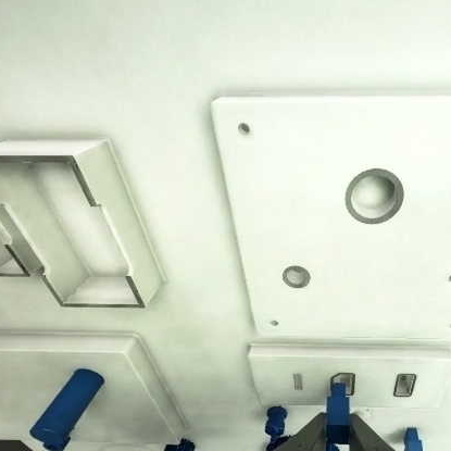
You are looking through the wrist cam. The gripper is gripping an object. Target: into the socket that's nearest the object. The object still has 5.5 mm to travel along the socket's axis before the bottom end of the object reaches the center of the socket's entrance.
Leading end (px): (338, 390)
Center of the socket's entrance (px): (342, 384)
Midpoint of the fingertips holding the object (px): (340, 418)
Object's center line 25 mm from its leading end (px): (337, 432)
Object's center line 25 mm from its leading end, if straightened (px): (338, 432)
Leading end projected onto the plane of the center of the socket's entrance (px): (338, 382)
